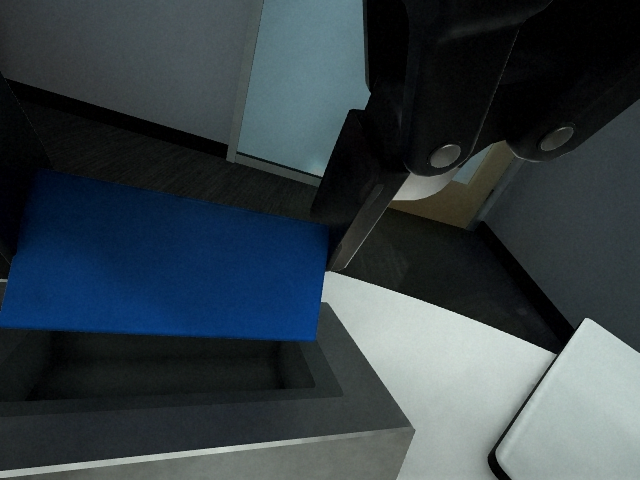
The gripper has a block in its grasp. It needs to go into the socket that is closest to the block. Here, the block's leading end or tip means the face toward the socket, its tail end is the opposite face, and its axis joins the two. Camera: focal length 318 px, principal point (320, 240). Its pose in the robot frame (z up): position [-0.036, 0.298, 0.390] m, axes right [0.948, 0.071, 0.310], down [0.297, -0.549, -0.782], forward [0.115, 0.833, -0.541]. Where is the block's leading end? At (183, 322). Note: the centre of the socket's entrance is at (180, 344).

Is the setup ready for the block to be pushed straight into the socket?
Not yet. Swing the block's tail end 20° toward the camera, pivoting on its leading end. Then guide it straight in.
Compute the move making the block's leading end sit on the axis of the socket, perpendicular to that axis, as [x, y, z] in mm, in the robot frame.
[-0.3, 0.4, -0.2]
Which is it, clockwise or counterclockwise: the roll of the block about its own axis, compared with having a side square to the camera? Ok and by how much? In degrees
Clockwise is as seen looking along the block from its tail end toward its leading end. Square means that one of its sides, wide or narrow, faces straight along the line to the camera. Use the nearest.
counterclockwise, 2°
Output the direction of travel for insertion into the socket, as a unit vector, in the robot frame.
[0.08, -0.32, -0.94]
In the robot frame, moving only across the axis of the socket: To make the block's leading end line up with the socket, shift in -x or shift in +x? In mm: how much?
-x, 0.3 mm
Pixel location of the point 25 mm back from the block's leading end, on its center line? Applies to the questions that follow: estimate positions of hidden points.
(201, 222)
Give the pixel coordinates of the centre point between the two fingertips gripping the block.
(198, 250)
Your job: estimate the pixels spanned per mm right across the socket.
4.3
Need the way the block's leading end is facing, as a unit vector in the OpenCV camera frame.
[-0.14, 0.99, -0.09]
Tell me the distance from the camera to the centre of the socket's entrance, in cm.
9.1 cm
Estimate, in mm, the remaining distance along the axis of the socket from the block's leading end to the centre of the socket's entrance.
6.6 mm
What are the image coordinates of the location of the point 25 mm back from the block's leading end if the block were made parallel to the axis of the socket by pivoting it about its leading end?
(198, 225)
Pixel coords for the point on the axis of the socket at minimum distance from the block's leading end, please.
(183, 321)
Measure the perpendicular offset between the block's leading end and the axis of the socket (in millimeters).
0.5 mm
